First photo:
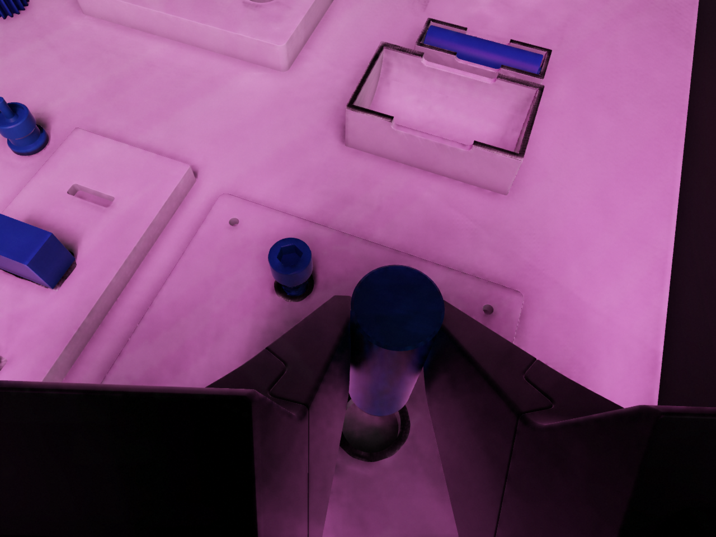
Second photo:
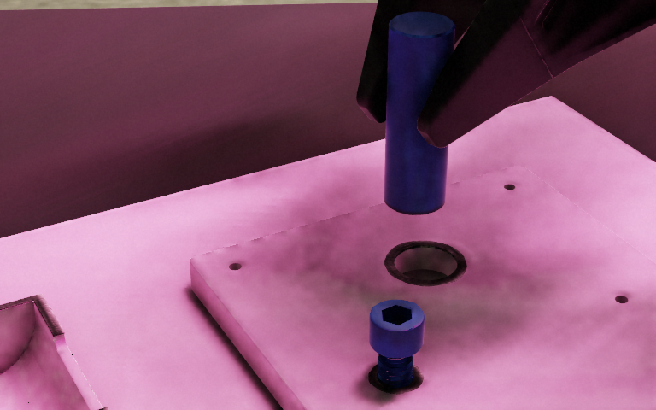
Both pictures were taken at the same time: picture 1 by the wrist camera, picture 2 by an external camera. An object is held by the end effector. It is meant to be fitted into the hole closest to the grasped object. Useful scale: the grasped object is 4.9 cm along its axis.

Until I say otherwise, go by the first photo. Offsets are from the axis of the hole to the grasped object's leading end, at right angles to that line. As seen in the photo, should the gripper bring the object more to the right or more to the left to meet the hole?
It should bring it more to the left.
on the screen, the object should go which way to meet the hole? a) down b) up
a
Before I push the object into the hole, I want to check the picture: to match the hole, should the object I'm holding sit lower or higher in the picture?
lower
